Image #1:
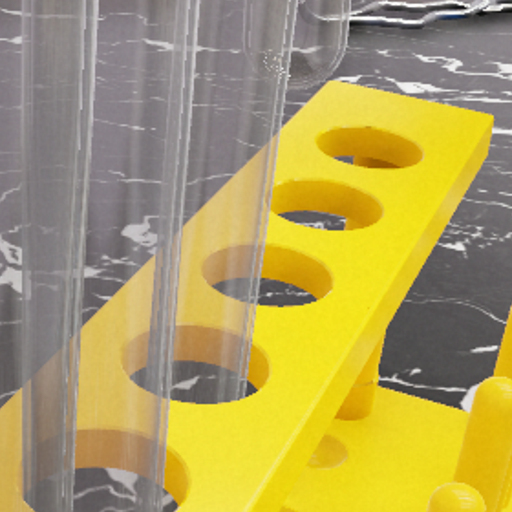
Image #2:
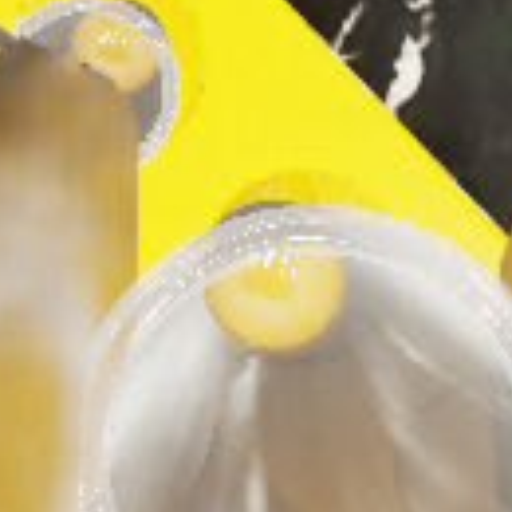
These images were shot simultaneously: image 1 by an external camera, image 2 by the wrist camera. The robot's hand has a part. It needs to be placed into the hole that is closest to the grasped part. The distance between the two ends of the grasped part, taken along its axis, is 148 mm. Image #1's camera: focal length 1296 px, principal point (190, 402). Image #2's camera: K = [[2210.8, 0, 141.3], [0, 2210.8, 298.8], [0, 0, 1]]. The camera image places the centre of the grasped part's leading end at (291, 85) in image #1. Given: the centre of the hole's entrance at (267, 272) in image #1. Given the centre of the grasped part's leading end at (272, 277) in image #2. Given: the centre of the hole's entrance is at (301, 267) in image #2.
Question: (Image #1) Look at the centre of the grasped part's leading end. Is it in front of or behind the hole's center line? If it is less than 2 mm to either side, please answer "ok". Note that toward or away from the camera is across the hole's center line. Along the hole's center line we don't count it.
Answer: in front
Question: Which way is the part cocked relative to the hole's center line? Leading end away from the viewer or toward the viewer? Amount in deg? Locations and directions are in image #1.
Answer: 4 degrees away
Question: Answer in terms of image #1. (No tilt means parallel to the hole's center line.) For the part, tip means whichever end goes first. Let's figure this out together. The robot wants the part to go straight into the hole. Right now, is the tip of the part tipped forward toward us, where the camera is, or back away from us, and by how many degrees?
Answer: Back away from us, 4 degrees.
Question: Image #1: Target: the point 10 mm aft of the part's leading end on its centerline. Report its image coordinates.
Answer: (296, 20)
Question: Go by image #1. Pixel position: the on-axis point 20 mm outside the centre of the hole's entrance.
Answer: (282, 161)
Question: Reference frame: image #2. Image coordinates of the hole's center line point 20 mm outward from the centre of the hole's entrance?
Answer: (313, 290)
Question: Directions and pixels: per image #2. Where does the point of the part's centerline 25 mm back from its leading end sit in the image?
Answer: (275, 288)
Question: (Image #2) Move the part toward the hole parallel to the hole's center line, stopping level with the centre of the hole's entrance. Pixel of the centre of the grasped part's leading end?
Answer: (257, 239)
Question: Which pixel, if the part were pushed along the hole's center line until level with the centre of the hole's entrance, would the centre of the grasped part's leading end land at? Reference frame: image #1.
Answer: (263, 289)
